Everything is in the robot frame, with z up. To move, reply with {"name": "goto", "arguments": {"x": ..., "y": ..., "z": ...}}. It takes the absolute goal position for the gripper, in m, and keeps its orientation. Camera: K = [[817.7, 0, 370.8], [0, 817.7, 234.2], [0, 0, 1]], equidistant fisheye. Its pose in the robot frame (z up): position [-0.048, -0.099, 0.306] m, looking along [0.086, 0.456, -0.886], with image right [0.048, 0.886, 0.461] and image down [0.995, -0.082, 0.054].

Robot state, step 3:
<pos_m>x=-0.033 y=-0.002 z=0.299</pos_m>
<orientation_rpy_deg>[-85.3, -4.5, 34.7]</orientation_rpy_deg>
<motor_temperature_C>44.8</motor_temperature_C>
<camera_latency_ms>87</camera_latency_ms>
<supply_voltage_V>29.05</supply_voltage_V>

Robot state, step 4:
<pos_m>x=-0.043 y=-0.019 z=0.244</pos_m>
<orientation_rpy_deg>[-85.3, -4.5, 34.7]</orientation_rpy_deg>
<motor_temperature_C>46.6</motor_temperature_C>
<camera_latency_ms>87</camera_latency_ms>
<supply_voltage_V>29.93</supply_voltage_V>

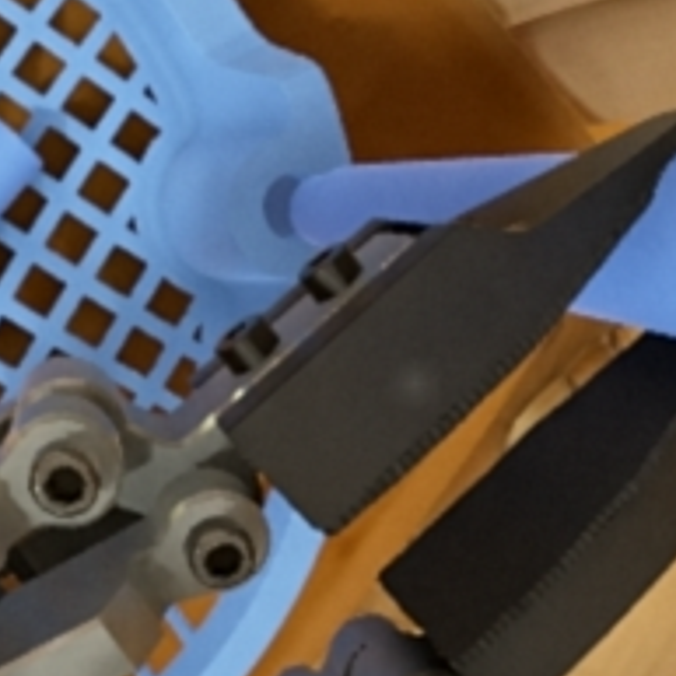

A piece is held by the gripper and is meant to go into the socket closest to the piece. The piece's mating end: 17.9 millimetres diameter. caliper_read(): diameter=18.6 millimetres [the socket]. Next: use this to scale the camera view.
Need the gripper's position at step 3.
x=-0.033 y=-0.002 z=0.299
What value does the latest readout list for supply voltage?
29.93 V
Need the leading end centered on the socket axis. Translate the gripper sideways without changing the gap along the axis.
{"name": "goto", "arguments": {"x": -0.044, "y": -0.021, "z": 0.244}}
